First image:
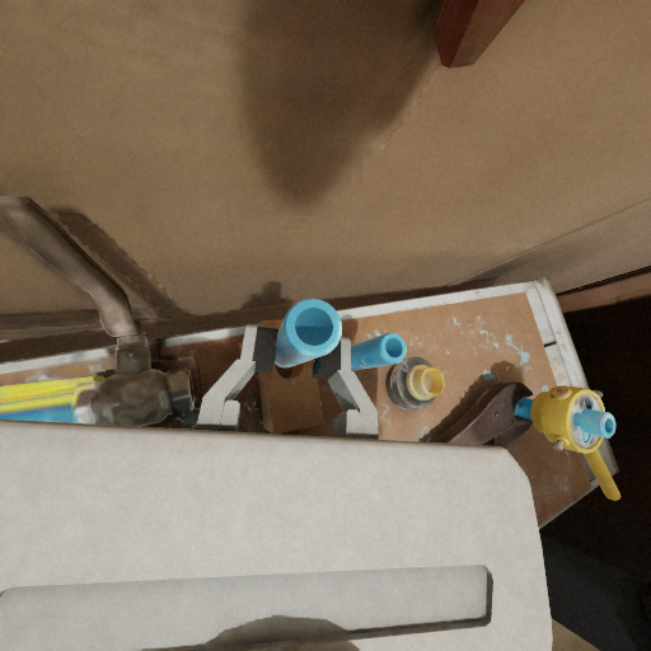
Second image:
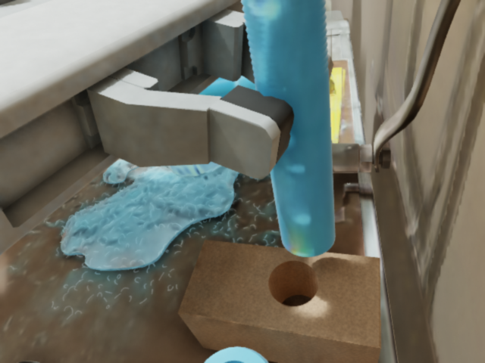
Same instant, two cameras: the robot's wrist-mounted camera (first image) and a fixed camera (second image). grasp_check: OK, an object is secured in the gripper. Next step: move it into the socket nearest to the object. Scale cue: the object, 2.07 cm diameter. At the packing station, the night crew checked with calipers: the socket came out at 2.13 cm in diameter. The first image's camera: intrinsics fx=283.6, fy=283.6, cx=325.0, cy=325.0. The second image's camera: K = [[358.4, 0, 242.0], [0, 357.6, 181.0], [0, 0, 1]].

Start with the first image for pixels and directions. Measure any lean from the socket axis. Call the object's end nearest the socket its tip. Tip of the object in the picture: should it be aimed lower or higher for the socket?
lower

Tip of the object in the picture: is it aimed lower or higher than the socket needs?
higher

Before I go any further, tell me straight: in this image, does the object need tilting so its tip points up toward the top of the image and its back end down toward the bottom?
No

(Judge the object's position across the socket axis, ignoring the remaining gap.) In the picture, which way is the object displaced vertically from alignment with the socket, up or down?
Up

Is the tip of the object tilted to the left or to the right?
The tip is tilted to the right.

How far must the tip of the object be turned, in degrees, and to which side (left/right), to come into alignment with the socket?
8 degrees, left

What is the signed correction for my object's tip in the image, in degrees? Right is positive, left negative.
-8°

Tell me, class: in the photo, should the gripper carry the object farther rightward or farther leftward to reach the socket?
It should carry it farther rightward.
